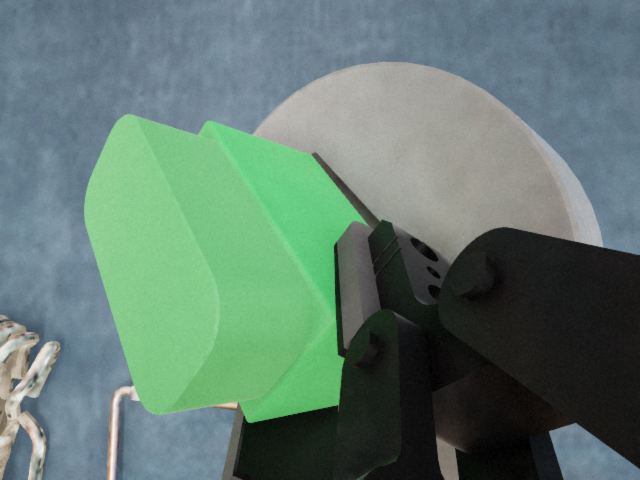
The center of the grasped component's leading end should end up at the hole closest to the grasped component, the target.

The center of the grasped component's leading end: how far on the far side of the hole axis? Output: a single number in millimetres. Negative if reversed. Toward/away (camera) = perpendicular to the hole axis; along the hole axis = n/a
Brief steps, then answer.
Leading end at (335, 266), hole at (346, 274)
Gap along the axis ≈ 6.1 mm
Pushed straight in, it lands at (347, 266)
Its miss has a component of 1.2 px closer to the camera
Scale that way ≈ 2.98 px/mm
Offset = 1.2 / 2.98 = 0.4 mm
=> -0.4
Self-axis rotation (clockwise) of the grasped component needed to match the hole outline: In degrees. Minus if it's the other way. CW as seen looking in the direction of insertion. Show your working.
Across its leading end, its midline runs from (303, 305) to (369, 223)
Matched to the hole, that would run from (303, 305) to (370, 224)
So it's rolled about 1° counterclockwise
=> 1
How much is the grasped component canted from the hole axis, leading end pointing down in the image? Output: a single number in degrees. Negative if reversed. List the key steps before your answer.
Leading end at (335, 266)
50 mm back along its center line: (165, 246)
If it were straight, that would be at (182, 274)
The difference has a component of 29.9 px up in the image
At about 5.26 px/mm, that's 29.9 / 5.26 = 5.7 mm
Its tail end leans asin(5.7 / 50) = 7° that way, so its leading end points down in the image
=> 7
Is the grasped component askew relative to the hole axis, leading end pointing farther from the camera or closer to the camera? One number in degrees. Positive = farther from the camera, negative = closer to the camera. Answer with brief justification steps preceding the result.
Leading end at (335, 266)
50 mm back along its center line: (165, 246)
If it were straight, that would be at (182, 274)
The difference has a component of 18.4 px farther from the camera
At about 3.29 px/mm, that's 18.4 / 3.29 = 5.6 mm
Its tail end leans asin(5.6 / 50) = 6° that way, so its leading end points closer to the camera
=> -6
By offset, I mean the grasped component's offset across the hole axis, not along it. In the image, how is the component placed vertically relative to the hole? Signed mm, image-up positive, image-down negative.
+2.3 mm
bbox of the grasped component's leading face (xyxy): [259, 154, 446, 401]
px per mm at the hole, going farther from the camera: 3.0
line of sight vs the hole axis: 33 degrees
